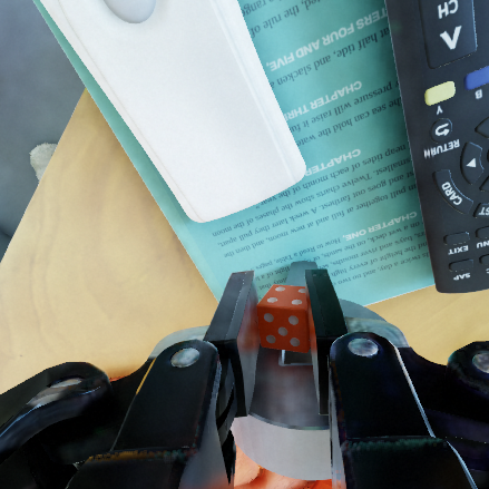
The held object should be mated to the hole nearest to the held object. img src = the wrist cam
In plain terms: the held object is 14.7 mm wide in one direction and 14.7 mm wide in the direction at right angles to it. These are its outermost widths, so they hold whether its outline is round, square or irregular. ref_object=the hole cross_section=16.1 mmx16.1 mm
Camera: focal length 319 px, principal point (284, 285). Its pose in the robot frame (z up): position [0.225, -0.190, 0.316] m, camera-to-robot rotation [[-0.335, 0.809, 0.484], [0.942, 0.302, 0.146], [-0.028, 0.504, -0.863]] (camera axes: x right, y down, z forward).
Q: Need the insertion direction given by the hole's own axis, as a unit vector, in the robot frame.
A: [0.92, 0.39, 0.00]

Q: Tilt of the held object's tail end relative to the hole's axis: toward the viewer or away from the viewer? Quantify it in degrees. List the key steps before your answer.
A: If it were straight, the held object would be seen about 51° from end-on
It's seen about 56° from end-on
Its tail end leans 56 - 51 = 5° away from the viewer, so its leading end points toward the viewer
=> Away, 5 degrees

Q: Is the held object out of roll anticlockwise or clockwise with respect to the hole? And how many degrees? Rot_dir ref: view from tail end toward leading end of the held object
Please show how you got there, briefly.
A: Across its leading end, its midline runs from (268, 334) to (313, 340)
Matched to the hole, that would run from (267, 338) to (314, 336)
So it's rolled about 16° clockwise
=> Clockwise, 16 degrees

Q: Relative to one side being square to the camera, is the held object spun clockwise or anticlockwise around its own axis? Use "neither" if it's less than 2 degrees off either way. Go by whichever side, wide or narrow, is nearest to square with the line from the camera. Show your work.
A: Across its leading end, its midline runs from (268, 334) to (313, 340)
Square to the camera, that would run from (267, 338) to (314, 335)
So it's rolled about 19° clockwise
=> Clockwise

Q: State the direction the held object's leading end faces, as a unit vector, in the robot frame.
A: [0.91, 0.40, 0.09]

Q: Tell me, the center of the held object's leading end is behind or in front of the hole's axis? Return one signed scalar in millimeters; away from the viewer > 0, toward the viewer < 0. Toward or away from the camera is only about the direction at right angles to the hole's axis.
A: 2.6

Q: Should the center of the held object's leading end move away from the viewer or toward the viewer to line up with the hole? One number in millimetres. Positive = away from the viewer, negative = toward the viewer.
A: -2.6

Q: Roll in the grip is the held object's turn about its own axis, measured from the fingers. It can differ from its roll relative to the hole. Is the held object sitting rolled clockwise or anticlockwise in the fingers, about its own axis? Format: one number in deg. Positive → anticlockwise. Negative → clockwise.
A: -18

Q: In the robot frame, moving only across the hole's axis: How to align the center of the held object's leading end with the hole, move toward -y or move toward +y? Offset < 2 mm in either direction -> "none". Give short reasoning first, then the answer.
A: Move to the right ≈ 5.4 mm, along [-0.39, 0.92, -0.01]
Move away from the viewer ≈ -2.6 mm, along [0.00, -0.01, -1.00]
y: 5.4 × 0.92 + -2.6 × -0.01 = 5.0 mm
=> +y
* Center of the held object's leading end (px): (290, 337)
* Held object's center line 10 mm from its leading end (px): (288, 309)
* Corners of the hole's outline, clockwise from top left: (283, 328), (332, 327), (337, 362), (281, 363)
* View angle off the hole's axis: 49 degrees

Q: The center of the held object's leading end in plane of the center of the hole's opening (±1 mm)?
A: Yes
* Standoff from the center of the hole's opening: 1.0 mm
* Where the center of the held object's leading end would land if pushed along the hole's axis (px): (290, 339)
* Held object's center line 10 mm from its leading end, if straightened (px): (289, 310)
